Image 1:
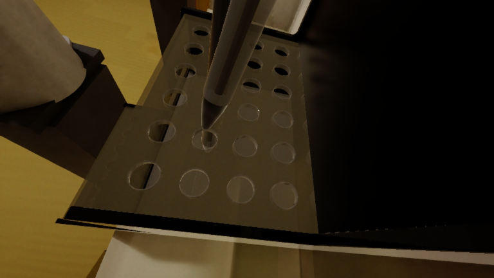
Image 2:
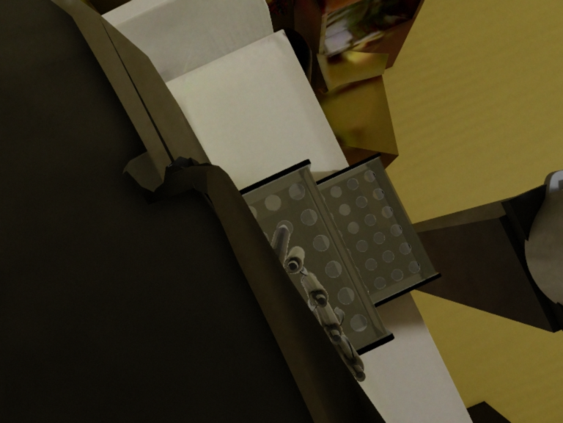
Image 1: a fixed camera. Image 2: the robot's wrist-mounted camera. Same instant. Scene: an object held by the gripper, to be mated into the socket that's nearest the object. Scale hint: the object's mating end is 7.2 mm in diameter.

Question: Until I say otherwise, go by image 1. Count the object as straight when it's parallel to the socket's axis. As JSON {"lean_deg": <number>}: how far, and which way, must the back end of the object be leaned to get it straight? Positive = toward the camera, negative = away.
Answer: {"lean_deg": 17}
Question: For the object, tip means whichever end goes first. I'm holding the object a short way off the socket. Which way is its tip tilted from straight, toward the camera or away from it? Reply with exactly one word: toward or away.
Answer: toward
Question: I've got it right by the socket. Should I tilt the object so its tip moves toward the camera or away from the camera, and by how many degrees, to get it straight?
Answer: Tip away from the camera, 17°
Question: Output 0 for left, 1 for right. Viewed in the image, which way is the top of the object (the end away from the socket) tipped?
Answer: 1
